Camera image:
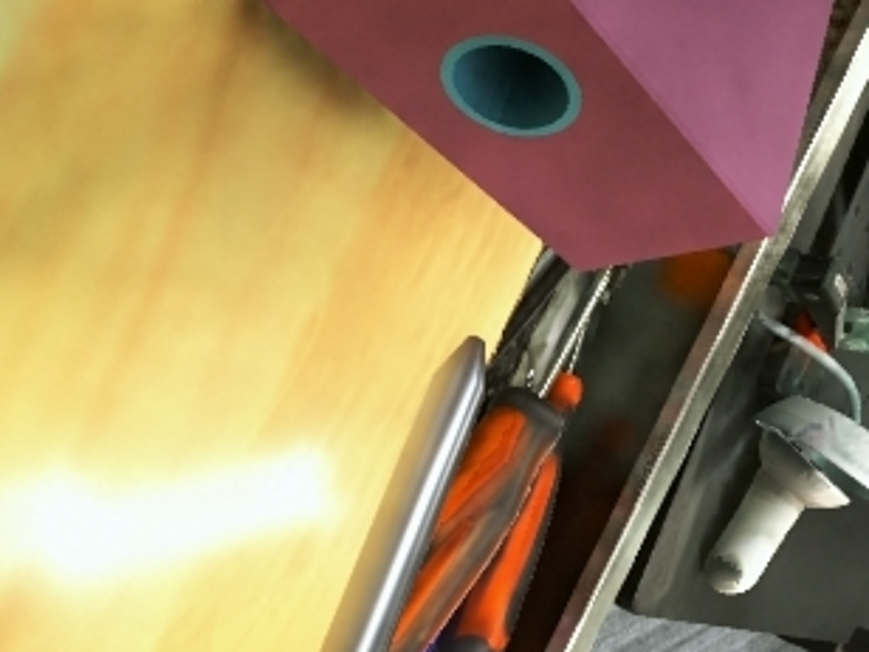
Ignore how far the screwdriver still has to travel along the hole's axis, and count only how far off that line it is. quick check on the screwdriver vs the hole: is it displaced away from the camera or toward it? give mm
away from the camera, 0.8 mm
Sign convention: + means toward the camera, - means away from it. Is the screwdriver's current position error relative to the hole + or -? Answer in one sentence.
The error is -.
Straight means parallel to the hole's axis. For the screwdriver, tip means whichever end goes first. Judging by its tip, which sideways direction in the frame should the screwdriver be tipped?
Left
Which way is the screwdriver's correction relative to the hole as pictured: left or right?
Left
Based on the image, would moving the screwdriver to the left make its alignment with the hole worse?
No
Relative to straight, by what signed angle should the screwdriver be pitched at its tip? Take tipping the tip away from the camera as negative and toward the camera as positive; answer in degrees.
+11°
